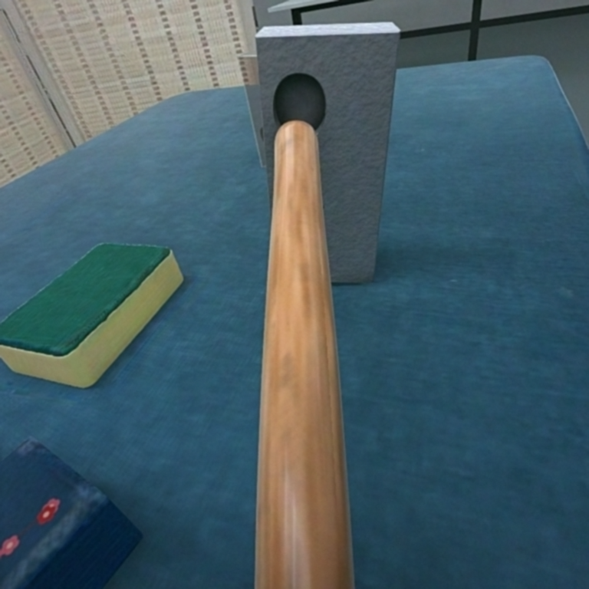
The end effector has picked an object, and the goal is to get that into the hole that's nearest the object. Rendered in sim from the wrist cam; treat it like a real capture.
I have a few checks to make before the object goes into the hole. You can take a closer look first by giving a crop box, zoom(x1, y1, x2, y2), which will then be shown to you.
zoom(150, 0, 460, 310)
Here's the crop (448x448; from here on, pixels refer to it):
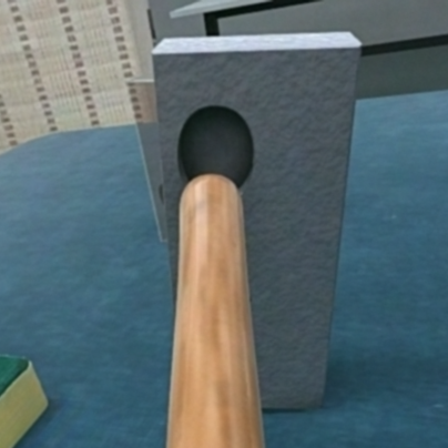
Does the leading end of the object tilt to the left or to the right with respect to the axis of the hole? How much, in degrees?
Left, 5°
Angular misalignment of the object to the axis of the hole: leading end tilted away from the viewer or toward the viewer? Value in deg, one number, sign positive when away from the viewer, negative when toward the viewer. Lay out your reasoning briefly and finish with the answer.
If it were straight, the object would be seen about 20° from end-on
It's seen about 26° from end-on
Its back end leans 26 - 20 = 6° away from the viewer, so its leading end points toward the viewer
Final answer: -6
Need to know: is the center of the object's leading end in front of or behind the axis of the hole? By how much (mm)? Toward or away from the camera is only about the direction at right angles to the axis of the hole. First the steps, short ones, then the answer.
Leading end at [211, 212], hole at [215, 157]
Gap along the axis ≈ 22.4 mm
Pushed straight in, it lands at [215, 190]
Its miss has a component of 31.8 px away from the viewer
Scale that way ≈ 2.93 px/mm
Offset = 31.8 / 2.93 = 10.9 mm
Final answer: Behind, 10.9 mm
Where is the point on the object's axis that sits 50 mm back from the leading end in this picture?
[212, 298]
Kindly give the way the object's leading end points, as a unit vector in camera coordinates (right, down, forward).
[-0.01, -0.72, 0.69]
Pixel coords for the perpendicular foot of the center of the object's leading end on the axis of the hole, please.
[211, 177]
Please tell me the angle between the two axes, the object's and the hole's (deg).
8°
